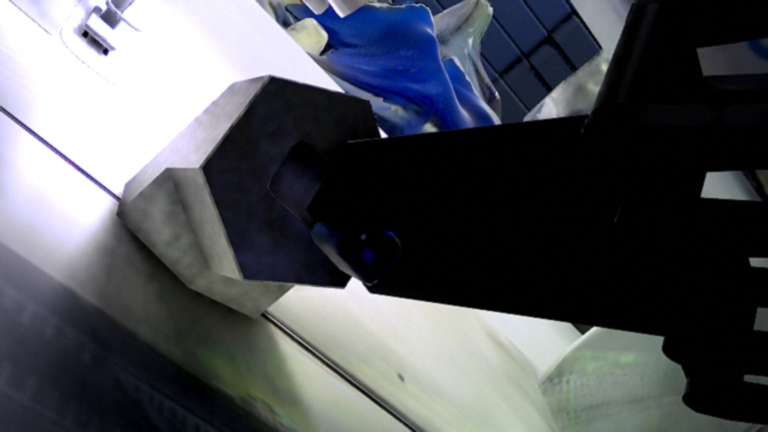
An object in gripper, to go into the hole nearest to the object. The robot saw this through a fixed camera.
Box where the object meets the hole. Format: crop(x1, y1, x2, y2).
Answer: crop(160, 50, 450, 340)
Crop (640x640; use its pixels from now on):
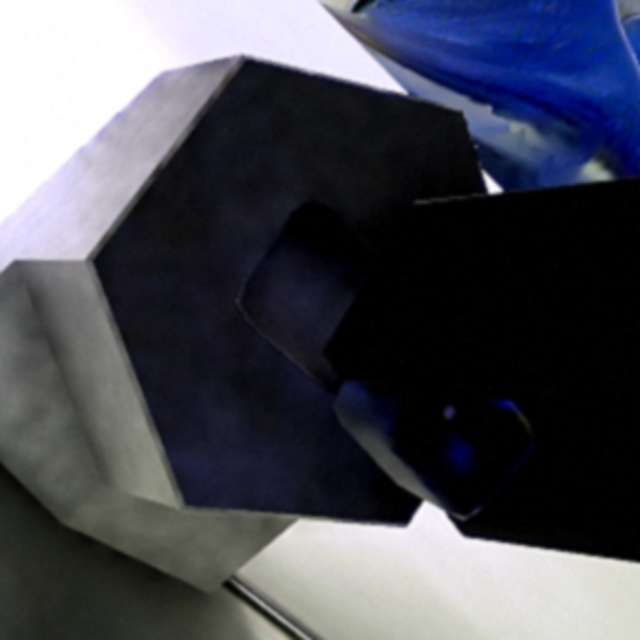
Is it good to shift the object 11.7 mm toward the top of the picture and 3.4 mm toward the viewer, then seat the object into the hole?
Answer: No. Tilt the object's back end 9° toward the top of the picture, pivoting on its leading end. Turn it 5° anticlockwise, as seen from its back end. Then make that move, and guide it straight in.
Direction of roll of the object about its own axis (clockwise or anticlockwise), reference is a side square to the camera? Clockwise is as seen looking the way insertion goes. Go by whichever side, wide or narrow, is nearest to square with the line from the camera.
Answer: Clockwise
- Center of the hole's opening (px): (330, 300)
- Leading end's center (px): (403, 407)
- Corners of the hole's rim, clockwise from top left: (310, 186), (427, 297), (349, 410), (225, 303)
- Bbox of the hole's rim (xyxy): [225, 186, 427, 410]
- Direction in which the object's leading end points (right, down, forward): [-0.52, -0.21, 0.83]
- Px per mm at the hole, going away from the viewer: 7.4
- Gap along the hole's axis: 13.8 mm
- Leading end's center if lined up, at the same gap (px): (388, 302)
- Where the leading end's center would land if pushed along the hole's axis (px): (345, 399)
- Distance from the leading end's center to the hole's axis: 12.2 mm
